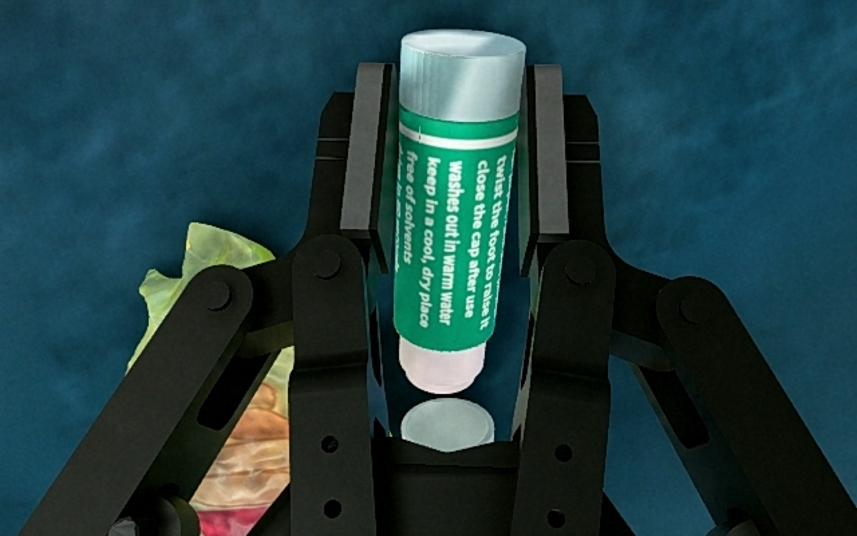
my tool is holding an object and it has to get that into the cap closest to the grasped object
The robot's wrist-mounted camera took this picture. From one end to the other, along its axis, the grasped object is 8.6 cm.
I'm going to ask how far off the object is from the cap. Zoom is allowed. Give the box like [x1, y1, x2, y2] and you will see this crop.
[190, 36, 690, 536]
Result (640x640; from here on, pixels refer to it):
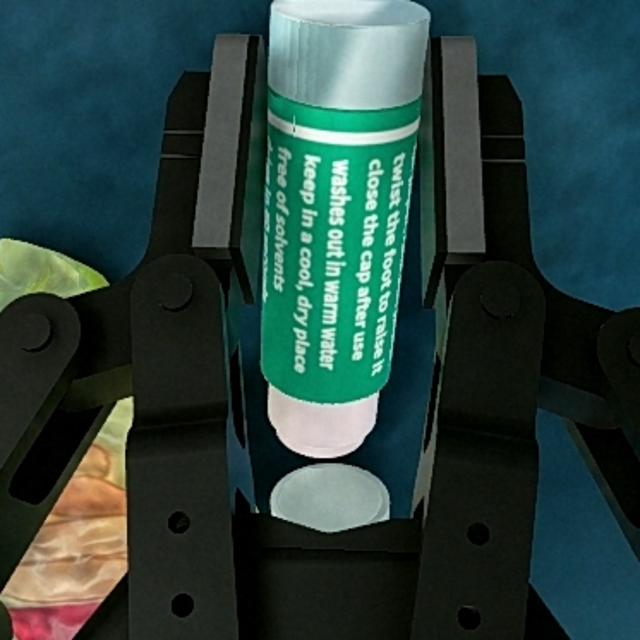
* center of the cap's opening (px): (329, 497)
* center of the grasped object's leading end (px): (320, 429)
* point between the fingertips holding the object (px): (343, 104)
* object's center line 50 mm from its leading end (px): (336, 211)
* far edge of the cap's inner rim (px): (329, 466)
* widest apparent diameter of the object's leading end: 91 px
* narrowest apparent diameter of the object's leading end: 57 px
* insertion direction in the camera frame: [0.03, 0.91, 0.41]
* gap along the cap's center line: 19.2 mm
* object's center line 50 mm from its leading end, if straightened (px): (316, 201)
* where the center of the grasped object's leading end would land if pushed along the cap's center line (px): (322, 503)

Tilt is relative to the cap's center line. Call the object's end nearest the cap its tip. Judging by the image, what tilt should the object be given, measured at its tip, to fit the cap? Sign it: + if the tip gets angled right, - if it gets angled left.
4°

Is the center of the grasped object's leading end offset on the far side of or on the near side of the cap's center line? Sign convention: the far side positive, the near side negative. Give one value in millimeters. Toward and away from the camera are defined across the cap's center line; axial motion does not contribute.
-2.2

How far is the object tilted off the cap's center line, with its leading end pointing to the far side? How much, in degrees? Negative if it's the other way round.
6

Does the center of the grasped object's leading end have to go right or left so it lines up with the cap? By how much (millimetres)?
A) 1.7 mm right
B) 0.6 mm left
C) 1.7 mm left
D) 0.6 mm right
A

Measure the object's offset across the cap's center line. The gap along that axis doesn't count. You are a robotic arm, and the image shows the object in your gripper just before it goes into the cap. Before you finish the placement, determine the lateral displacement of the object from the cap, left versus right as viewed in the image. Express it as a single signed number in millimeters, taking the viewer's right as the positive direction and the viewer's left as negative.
-1.7 mm
